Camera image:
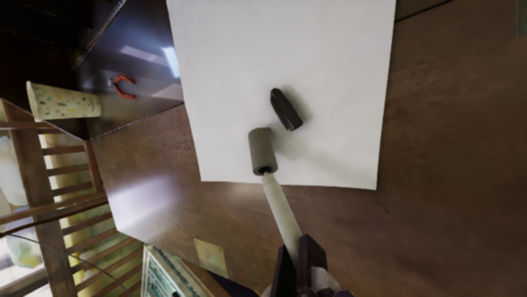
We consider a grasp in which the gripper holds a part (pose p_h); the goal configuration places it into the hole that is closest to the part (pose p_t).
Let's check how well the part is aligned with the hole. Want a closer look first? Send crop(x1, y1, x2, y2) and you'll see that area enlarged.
crop(210, 140, 310, 240)
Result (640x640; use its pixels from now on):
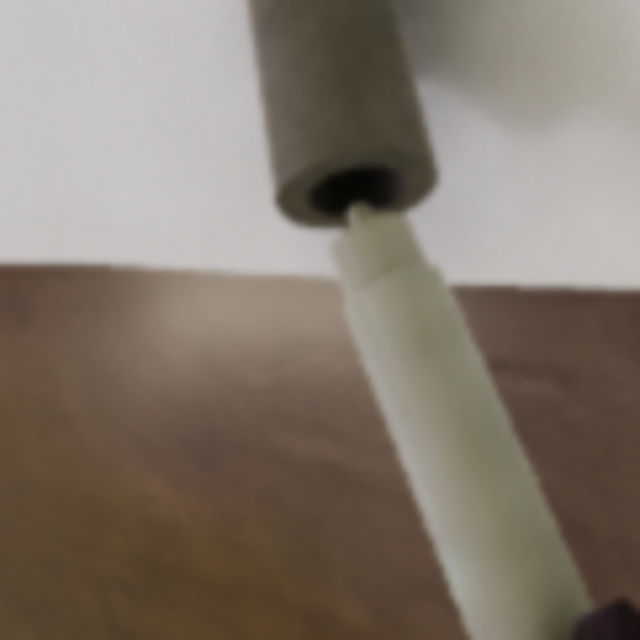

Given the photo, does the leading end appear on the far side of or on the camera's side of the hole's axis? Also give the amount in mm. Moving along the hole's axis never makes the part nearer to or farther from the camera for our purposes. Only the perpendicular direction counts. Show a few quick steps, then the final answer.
Leading end at (356, 204), hole at (357, 191)
Gap along the axis ≈ 3.2 mm
Pushed straight in, it lands at (352, 186)
Its miss has a component of 6.3 px towards the camera
Scale that way ≈ 2.85 px/mm
Offset = 6.3 / 2.85 = 2.2 mm
Answer: Camera's side, 2.2 mm

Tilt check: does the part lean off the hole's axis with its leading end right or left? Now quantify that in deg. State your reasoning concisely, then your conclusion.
Leading end at (356, 204)
50 mm back along its center line: (487, 518)
If it were straight, that would be at (421, 539)
The difference has a component of 69.2 px right
At about 7.56 px/mm, that's 69.2 / 7.56 = 9.2 mm
Its back end leans asin(9.2 / 50) = 11° that way, so its leading end points left
Answer: Left, 11°

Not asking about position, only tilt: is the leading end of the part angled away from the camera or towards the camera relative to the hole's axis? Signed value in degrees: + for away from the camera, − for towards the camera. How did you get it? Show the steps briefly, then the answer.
If it were straight, the part would be seen about 63° from end-on
It's seen about 63° from end-on
Its back end leans 63 - 63 = 0°
Answer: 0

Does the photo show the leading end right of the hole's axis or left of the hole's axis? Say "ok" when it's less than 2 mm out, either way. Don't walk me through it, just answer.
ok

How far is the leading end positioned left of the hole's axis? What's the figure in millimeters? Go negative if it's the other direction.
0.6
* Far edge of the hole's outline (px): (362, 214)
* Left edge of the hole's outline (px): (307, 201)
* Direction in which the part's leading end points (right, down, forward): [-0.34, -0.75, 0.57]
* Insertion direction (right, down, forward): [-0.16, -0.80, 0.57]
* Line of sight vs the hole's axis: 63°
